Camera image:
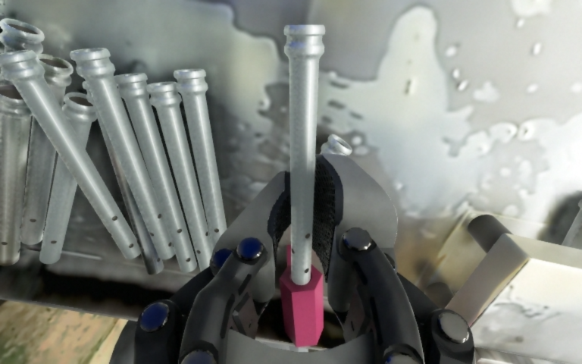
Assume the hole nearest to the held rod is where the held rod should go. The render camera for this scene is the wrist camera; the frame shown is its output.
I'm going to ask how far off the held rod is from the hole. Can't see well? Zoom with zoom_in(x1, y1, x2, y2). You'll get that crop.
zoom_in(250, 210, 350, 310)
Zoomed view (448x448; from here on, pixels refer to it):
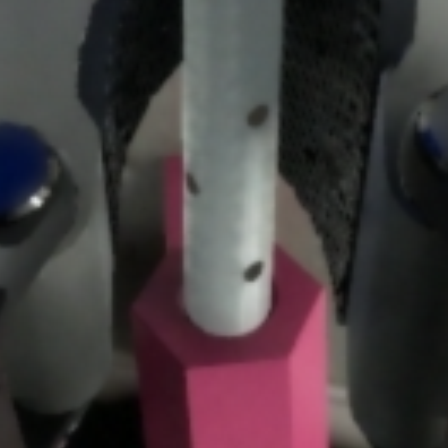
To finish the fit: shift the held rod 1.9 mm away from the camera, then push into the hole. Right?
No. Swing the held rod's rear end 3.2 deg left and 2.2 deg away from the camera, pivoting on its leading end. Then make that move, and push it straight in.
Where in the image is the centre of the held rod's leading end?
(227, 303)
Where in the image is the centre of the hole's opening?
(227, 296)
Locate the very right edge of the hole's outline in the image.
(277, 293)
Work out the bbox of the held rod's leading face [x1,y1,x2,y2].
[184, 270, 270, 338]
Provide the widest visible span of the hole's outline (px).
100 px
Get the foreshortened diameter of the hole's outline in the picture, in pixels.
76 px
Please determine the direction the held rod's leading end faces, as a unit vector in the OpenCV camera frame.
[0.01, 0.87, 0.49]
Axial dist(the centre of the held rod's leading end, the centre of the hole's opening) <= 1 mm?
yes
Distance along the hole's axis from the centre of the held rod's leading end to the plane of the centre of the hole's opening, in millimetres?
0.7 mm
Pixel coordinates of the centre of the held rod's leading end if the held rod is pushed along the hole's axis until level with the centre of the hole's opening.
(227, 307)
